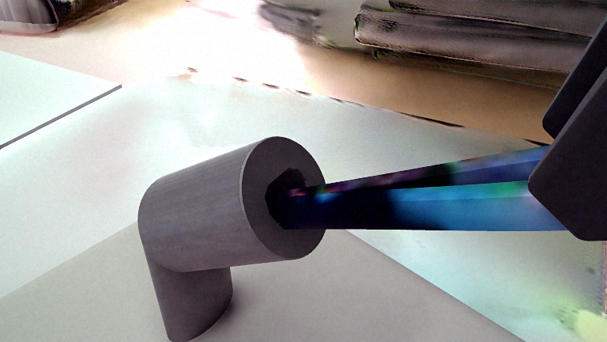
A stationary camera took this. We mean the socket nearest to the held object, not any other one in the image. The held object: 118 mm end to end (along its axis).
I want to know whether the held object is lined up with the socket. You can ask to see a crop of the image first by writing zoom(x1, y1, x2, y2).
zoom(260, 52, 550, 342)
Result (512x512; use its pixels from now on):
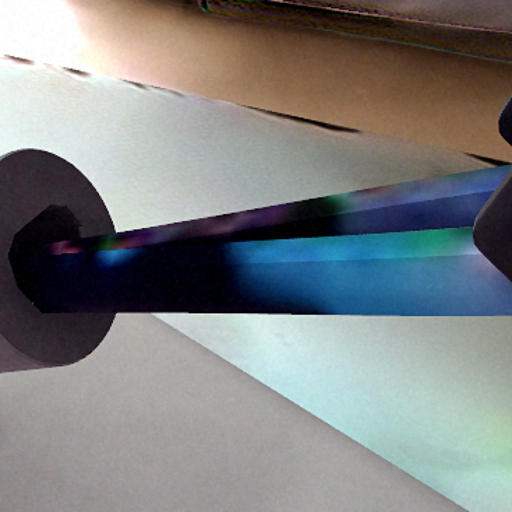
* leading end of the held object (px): (47, 278)
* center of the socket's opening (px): (51, 254)
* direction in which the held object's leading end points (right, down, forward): [-0.77, 0.12, 0.63]
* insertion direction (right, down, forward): [-0.72, 0.20, 0.66]
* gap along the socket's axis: 1.8 mm
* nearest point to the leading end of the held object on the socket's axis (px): (59, 252)
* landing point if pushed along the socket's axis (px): (40, 280)
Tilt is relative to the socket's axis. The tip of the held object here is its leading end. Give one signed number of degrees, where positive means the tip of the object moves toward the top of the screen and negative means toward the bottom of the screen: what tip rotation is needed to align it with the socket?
-5
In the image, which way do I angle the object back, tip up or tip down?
Tip down
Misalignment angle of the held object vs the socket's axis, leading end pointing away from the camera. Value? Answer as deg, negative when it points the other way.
-3
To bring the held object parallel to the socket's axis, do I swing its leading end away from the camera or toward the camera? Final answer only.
away
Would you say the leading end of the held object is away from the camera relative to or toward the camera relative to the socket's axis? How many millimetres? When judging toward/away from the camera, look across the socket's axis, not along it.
toward, 4.1 mm
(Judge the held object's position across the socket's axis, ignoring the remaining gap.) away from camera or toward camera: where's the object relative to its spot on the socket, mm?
toward camera, 4.1 mm
